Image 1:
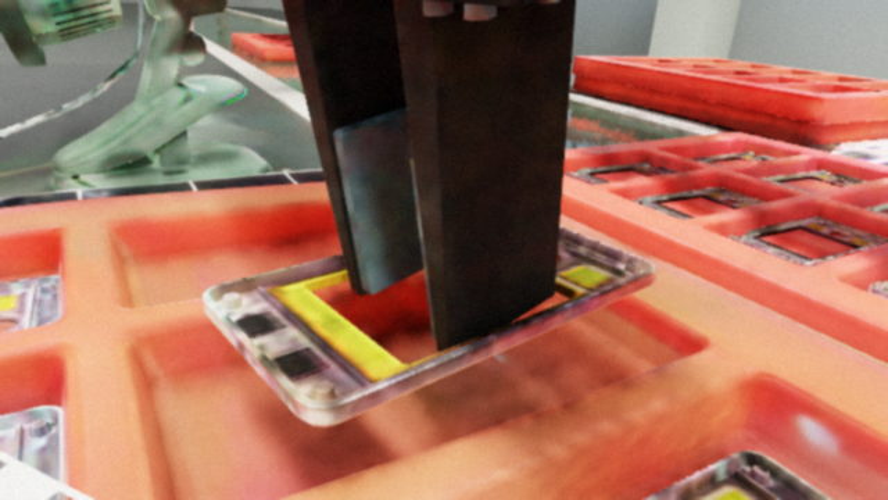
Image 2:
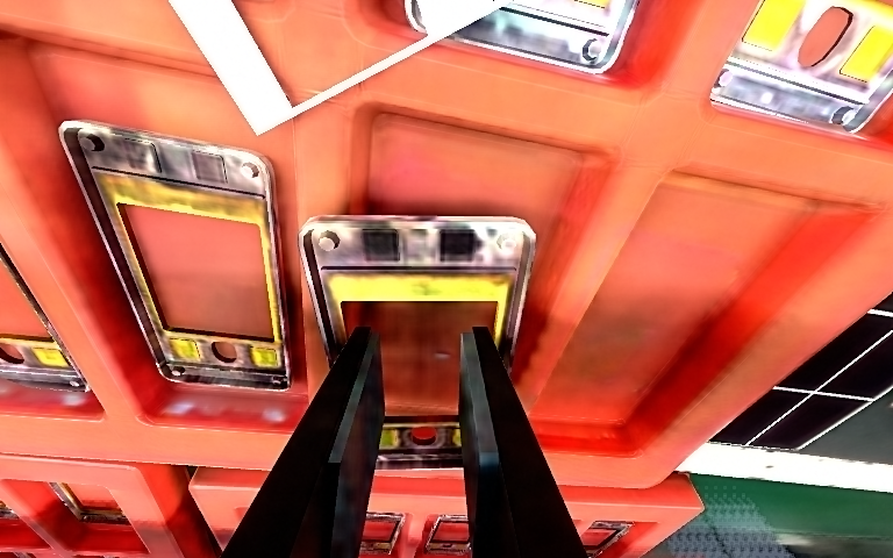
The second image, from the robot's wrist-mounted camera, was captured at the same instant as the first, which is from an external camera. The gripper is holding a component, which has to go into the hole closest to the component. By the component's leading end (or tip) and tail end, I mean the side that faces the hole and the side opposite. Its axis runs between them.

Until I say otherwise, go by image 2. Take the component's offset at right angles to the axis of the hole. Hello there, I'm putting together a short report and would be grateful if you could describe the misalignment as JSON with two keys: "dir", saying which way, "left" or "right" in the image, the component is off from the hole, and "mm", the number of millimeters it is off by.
{"dir": "left", "mm": 6.1}
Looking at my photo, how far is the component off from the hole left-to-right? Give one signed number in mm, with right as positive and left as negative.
-6.1 mm
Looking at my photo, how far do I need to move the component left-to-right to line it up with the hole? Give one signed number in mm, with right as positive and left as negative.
+6.1 mm
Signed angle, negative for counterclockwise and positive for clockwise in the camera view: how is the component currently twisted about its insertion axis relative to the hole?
-9°
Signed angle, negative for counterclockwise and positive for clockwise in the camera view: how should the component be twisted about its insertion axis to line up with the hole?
9°
